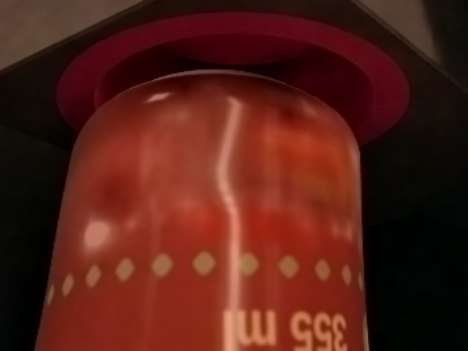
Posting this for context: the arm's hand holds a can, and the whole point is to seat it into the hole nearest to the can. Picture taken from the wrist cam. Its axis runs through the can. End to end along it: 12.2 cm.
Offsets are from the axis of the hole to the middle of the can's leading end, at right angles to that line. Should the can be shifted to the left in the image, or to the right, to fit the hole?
It should be shifted to the right.
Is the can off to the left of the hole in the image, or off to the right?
It's off to the left.
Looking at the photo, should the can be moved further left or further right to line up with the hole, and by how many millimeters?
Further right, 3.7 mm
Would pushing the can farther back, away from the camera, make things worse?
Yes
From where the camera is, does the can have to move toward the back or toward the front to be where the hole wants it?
front
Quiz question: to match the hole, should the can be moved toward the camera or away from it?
Toward it
